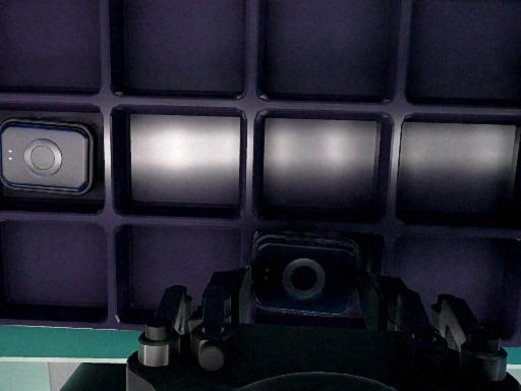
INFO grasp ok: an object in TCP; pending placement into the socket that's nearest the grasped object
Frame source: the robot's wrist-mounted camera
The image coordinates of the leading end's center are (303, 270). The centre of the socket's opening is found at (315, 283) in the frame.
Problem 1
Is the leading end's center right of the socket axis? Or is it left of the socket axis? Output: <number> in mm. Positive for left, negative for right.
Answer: +5.1
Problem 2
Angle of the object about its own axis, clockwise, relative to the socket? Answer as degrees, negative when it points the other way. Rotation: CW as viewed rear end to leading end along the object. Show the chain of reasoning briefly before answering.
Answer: Across its leading end, its midline runs from (250, 265) to (355, 275)
Matched to the socket, that would run from (250, 267) to (356, 272)
So it's rolled about 3° clockwise
So: +3
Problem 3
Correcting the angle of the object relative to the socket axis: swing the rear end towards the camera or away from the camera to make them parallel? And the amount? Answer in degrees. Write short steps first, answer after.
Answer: Leading end at (303, 270)
10 mm back along its center line: (303, 278)
If it were straight, that would be at (304, 277)
The difference has a component of 0.8 px away from the camera
At about 2.05 px/mm, that's 0.8 / 2.05 = 0.4 mm
Its rear end leans asin(0.4 / 10) = 2° that way, so its leading end points towards the camera
So: Towards, 2°
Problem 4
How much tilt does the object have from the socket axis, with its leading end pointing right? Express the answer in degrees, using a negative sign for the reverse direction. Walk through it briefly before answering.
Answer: Leading end at (303, 270)
10 mm back along its center line: (303, 278)
If it were straight, that would be at (304, 277)
The difference has a component of 0.6 px left
At about 2.15 px/mm, that's 0.6 / 2.15 = 0.3 mm
Its rear end leans asin(0.3 / 10) = 2° that way, so its leading end points right
So: +2
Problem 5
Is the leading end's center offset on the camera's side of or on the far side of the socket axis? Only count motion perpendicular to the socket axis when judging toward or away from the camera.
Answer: Camera's side
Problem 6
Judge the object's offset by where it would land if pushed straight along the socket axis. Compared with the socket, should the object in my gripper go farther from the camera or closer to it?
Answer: It should go farther from the camera.
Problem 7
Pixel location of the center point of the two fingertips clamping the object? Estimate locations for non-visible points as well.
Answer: (303, 273)
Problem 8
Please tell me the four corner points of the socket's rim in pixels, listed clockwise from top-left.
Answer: (252, 228), (385, 233), (377, 336), (249, 330)
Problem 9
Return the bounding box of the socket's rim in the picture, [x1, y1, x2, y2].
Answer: [249, 228, 385, 336]
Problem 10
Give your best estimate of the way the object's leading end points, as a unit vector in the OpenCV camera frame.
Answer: [0.05, -0.22, 0.97]
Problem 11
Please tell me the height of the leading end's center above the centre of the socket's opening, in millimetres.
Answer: 15.0 mm
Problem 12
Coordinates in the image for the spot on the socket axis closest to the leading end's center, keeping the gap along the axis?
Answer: (318, 294)
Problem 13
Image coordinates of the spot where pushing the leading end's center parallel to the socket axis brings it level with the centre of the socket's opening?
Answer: (301, 260)
